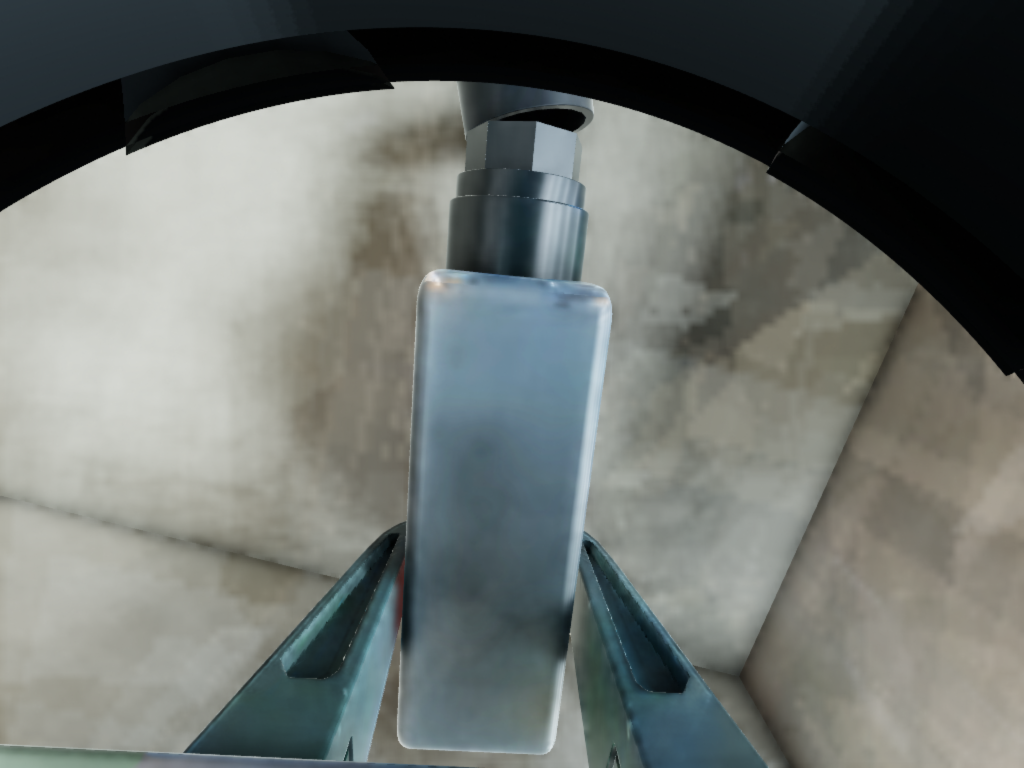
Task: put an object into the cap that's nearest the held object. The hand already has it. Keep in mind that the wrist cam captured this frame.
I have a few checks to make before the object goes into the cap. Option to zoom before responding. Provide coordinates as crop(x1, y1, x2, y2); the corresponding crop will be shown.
crop(250, 0, 840, 590)
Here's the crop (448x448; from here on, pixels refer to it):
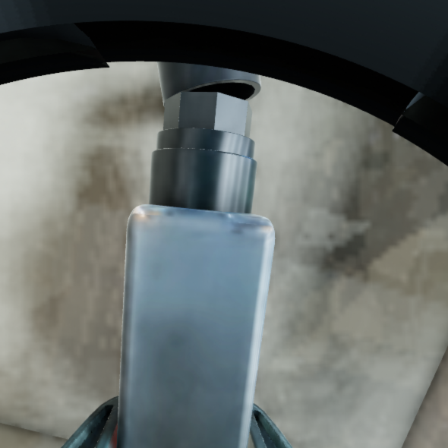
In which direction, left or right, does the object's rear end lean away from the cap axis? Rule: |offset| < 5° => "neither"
Left
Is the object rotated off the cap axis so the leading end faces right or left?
Right
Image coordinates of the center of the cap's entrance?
(212, 99)
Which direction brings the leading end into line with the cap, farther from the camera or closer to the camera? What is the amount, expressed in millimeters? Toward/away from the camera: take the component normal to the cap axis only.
11.0 mm farther
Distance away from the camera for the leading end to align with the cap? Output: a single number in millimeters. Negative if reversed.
+11.0
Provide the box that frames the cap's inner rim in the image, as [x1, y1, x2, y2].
[170, 82, 255, 112]
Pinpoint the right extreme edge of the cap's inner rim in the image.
(255, 90)
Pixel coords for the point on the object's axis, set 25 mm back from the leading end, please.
(201, 196)
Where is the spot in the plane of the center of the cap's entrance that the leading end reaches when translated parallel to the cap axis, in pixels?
(207, 88)
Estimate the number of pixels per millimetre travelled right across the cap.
3.2
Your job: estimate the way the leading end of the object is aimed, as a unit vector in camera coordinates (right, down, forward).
[0.09, -0.97, -0.22]
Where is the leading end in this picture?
(209, 105)
